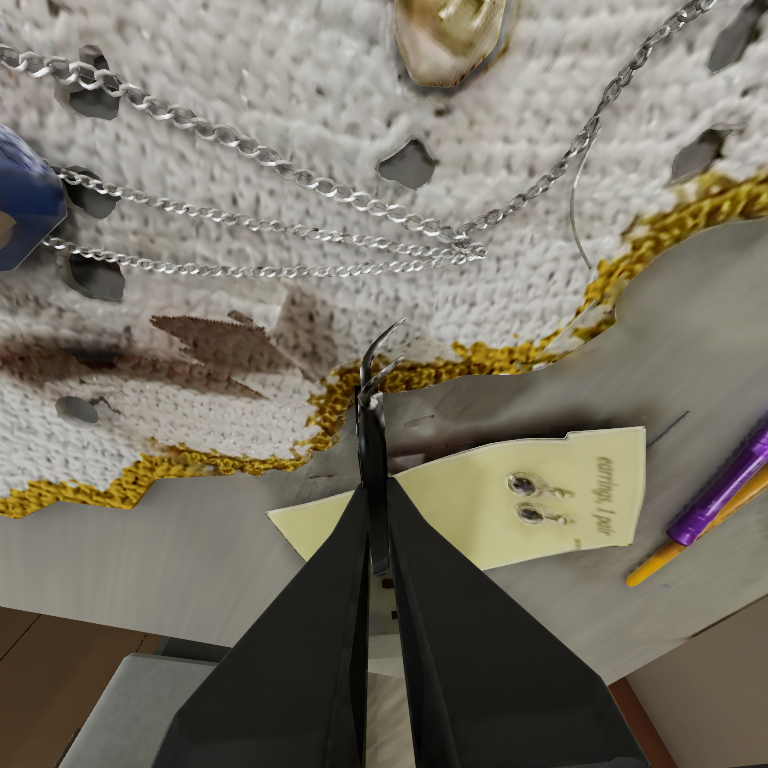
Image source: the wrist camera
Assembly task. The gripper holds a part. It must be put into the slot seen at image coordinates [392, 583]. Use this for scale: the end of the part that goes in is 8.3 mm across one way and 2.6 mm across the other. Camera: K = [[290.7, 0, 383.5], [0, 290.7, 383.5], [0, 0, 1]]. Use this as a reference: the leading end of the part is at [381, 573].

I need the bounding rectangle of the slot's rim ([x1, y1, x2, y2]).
[381, 578, 402, 588]

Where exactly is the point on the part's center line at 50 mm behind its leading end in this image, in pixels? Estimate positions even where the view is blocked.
[377, 512]

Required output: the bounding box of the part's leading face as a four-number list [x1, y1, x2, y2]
[374, 570, 388, 577]

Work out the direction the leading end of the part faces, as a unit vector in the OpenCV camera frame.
[0.02, 0.83, 0.55]

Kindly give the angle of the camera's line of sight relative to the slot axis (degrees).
29 degrees

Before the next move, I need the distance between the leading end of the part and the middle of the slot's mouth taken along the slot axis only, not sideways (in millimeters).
11 mm

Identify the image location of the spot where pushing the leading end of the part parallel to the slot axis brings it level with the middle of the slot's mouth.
[380, 586]

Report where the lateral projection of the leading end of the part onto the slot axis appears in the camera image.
[393, 570]

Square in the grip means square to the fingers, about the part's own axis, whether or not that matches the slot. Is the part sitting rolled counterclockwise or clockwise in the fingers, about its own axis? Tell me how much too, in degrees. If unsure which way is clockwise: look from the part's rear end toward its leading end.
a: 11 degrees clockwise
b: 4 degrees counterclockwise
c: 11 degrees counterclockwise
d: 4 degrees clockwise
c

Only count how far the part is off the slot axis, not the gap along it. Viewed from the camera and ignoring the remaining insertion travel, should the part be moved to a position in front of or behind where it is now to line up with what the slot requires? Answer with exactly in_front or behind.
behind

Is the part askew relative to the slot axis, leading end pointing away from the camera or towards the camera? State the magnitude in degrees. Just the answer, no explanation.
away, 7 degrees

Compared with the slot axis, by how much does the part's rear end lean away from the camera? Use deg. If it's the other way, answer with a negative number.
-7

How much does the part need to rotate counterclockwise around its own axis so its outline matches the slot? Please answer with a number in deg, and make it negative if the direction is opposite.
-10

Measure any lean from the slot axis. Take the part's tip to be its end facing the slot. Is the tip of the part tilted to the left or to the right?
The tip is tilted to the right.
